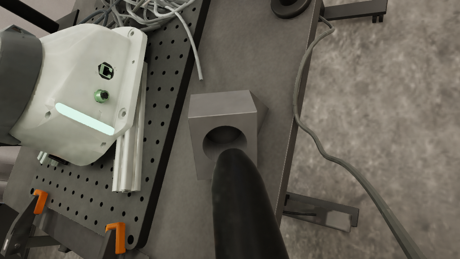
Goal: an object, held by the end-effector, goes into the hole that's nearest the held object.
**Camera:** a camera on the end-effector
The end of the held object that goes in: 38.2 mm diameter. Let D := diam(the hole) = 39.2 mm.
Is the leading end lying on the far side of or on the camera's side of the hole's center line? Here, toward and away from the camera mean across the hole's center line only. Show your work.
Leading end at (232, 159), hole at (224, 145)
Gap along the axis ≈ 15.3 mm
Pushed straight in, it lands at (230, 149)
Its miss has a component of 4.5 px away from the camera
Scale that way ≈ 0.95 px/mm
Offset = 4.5 / 0.95 = 4.7 mm
Answer: far side

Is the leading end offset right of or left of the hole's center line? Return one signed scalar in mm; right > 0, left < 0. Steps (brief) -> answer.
Leading end at (232, 159), hole at (224, 145)
Gap along the axis ≈ 15.3 mm
Pushed straight in, it lands at (230, 149)
Its miss has a component of 5.2 px right
Scale that way ≈ 1.14 px/mm
Offset = 5.2 / 1.14 = 4.6 mm
Answer: +4.6

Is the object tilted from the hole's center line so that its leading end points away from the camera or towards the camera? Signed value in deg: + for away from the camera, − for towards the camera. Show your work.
Leading end at (232, 159)
50 mm back along its center line: (240, 205)
If it were straight, that would be at (238, 204)
The difference has a component of 1.4 px away from the camera
At about 1.08 px/mm, that's 1.4 / 1.08 = 1.3 mm
Its tail end leans asin(1.3 / 50) = 1° that way, so its leading end points towards the camera
Answer: -1

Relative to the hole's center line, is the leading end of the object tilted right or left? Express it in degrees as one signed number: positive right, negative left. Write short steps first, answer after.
Leading end at (232, 159)
50 mm back along its center line: (240, 205)
If it were straight, that would be at (238, 204)
The difference has a component of 1.8 px right
At about 1.5 px/mm, that's 1.8 / 1.5 = 1.2 mm
Its tail end leans asin(1.2 / 50) = 1° that way, so its leading end points left
Answer: -1

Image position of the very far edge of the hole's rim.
(227, 163)

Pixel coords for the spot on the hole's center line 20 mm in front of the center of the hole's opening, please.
(226, 159)

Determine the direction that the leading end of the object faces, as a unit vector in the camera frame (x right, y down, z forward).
[-0.11, -0.52, 0.85]

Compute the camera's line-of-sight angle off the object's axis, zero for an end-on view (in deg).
38 deg

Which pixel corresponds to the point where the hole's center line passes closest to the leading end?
(226, 155)
